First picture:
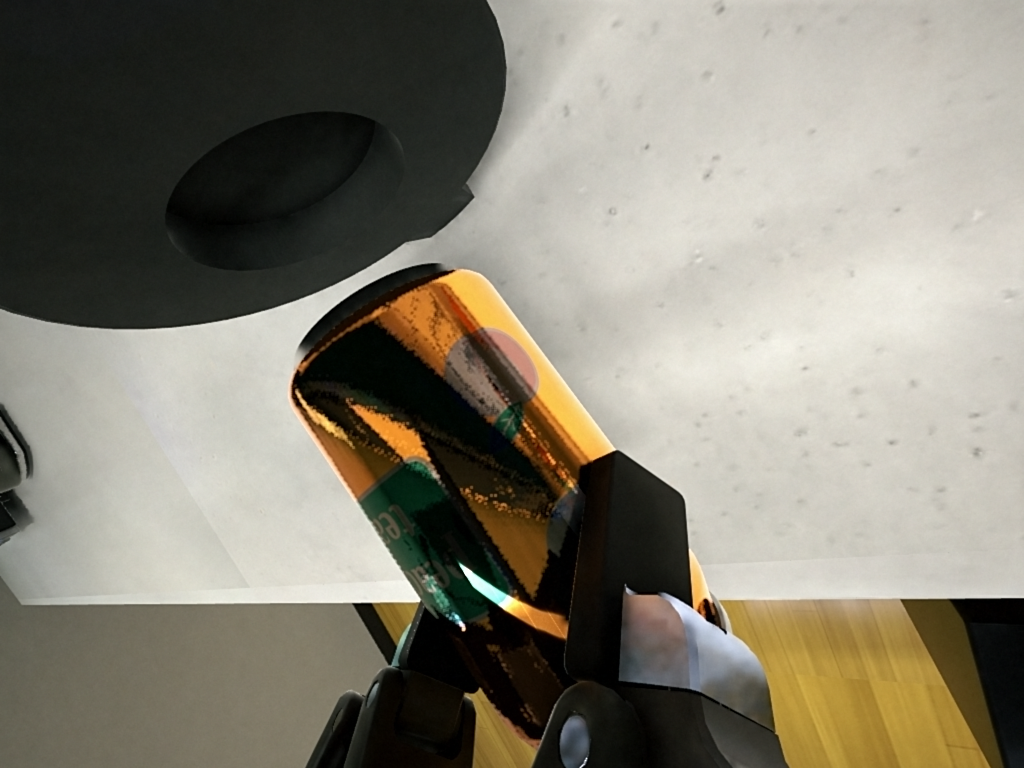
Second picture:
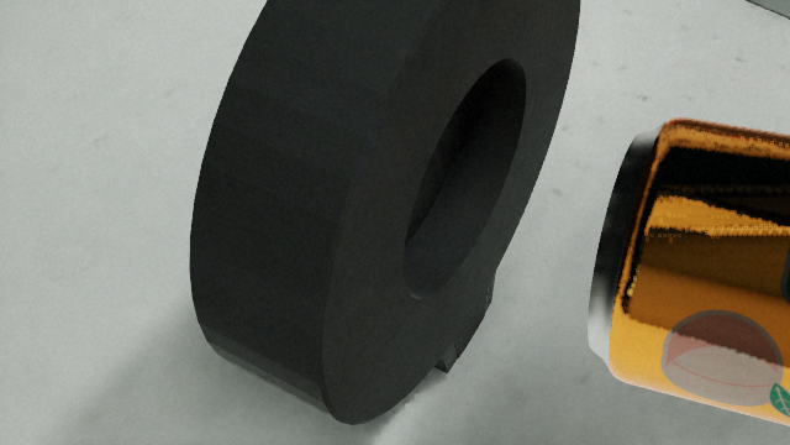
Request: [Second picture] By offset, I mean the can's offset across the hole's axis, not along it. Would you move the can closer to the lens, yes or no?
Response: Yes
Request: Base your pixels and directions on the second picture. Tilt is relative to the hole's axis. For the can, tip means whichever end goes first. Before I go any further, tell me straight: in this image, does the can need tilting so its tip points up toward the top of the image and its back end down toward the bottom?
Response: Yes
